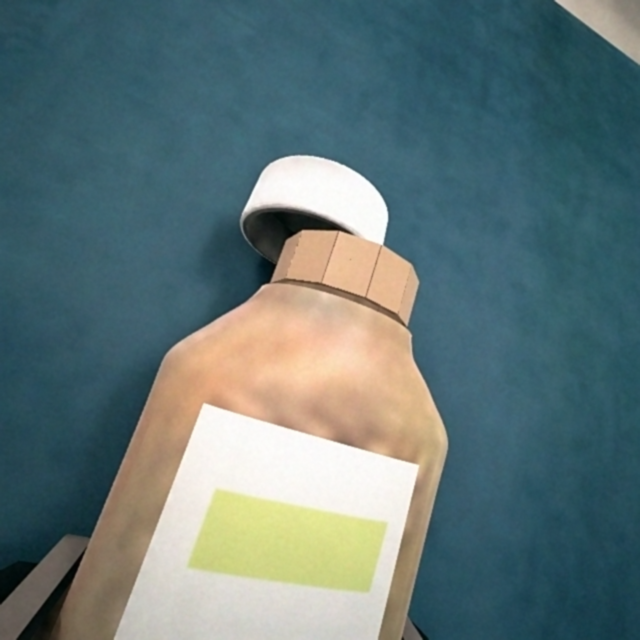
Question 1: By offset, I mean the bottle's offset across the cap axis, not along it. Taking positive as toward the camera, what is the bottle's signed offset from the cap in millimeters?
+8.8 mm
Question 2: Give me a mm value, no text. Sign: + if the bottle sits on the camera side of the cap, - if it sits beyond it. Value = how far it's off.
8.8
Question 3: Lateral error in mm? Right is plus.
12.4 mm
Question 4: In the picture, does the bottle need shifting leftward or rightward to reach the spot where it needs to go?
It needs shifting leftward.
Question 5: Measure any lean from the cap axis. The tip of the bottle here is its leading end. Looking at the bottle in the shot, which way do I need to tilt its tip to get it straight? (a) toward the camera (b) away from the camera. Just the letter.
b
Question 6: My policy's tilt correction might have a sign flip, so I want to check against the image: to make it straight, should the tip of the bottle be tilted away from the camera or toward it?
The tip should be tilted away from the camera.
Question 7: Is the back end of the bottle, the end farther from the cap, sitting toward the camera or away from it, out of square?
Away from it
